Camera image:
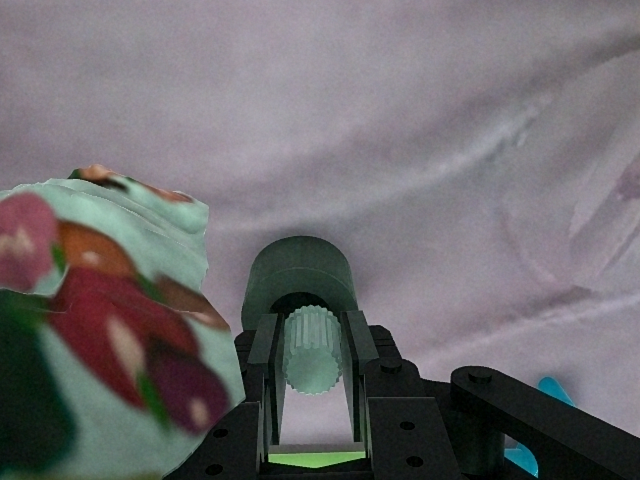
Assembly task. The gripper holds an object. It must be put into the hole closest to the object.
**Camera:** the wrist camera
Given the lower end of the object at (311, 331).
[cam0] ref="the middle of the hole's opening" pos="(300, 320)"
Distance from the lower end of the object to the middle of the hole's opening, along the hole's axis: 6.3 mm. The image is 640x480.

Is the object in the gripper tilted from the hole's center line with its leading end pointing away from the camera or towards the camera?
Away

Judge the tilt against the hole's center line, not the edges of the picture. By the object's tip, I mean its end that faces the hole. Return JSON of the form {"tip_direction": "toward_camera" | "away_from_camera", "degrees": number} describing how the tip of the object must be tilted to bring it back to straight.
{"tip_direction": "toward_camera", "degrees": 8}

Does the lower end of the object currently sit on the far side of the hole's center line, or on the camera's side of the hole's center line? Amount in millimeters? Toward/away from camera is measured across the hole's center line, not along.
0.1 mm to the far side
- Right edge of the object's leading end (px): (341, 331)
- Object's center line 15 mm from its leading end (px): (312, 355)
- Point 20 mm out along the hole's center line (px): (299, 358)
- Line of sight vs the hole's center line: 33°
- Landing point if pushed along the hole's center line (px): (311, 320)
